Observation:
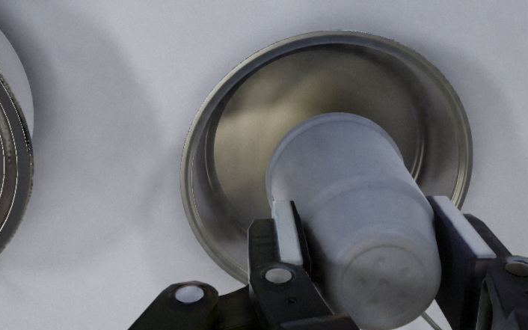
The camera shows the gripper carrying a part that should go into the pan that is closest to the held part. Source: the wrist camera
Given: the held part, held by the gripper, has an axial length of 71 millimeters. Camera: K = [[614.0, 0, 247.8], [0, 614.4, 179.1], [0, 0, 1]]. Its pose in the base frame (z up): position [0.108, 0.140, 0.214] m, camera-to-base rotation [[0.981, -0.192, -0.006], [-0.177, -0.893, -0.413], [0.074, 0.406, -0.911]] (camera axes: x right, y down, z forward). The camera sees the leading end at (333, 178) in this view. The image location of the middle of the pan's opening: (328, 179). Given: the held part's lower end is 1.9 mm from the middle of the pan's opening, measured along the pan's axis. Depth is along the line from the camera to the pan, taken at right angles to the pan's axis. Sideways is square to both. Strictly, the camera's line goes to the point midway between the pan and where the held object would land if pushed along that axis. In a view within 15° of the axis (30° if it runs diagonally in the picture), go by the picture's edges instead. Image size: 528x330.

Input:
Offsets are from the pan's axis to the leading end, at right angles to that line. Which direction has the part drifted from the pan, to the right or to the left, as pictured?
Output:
It has drifted to the right.
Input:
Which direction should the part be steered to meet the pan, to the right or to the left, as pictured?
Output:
It should be steered to the left.
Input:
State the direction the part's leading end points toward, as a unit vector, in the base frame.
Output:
[0.03, -0.08, -1.00]
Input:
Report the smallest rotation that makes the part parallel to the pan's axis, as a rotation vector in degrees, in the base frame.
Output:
[5, 2, 0]
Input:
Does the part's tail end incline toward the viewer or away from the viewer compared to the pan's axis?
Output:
Toward
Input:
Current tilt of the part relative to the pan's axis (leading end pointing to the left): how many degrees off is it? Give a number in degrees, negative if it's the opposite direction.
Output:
0
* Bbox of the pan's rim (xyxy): [190, 40, 463, 294]
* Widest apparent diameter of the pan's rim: 281 px
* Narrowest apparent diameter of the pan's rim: 249 px
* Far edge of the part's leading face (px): (360, 233)
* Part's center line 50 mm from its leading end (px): (364, 243)
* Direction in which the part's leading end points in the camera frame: [-0.03, -0.34, 0.94]
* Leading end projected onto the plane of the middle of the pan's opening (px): (332, 176)
